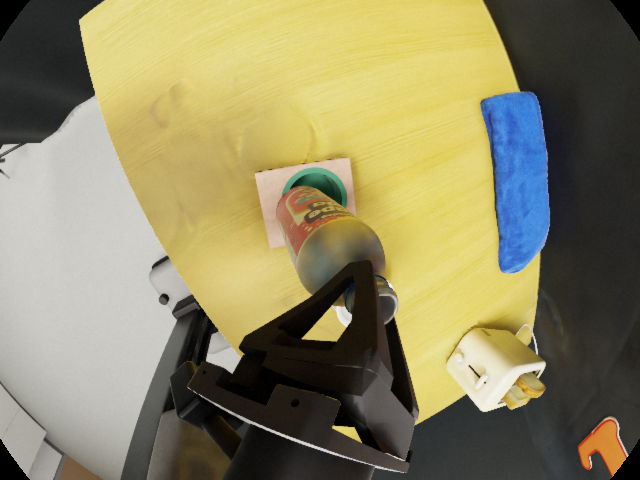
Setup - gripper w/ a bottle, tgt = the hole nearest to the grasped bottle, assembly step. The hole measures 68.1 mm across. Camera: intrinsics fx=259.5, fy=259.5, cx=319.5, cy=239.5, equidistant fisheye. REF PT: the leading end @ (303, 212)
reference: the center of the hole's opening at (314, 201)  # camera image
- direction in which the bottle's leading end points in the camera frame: [-0.27, -0.37, 0.89]
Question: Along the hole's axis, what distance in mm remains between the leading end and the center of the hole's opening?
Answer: Can't tell exactly from nearly end-on: about 0 to 13 mm. A look from the side would settle it.
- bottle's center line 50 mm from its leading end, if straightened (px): (309, 222)
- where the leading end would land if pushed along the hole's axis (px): (302, 211)
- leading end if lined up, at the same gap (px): (315, 201)
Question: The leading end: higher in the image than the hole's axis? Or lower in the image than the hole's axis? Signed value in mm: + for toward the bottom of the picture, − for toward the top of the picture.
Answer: 12.3
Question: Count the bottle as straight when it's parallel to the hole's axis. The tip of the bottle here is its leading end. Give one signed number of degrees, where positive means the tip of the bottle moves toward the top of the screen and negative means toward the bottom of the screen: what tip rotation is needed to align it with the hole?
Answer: -5
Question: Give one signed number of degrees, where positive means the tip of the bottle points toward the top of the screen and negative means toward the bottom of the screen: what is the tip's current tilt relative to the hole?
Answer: 5
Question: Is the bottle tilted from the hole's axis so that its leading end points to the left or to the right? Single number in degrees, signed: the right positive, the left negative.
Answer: -4
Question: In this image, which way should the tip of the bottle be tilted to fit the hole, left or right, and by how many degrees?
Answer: Right, 4 degrees
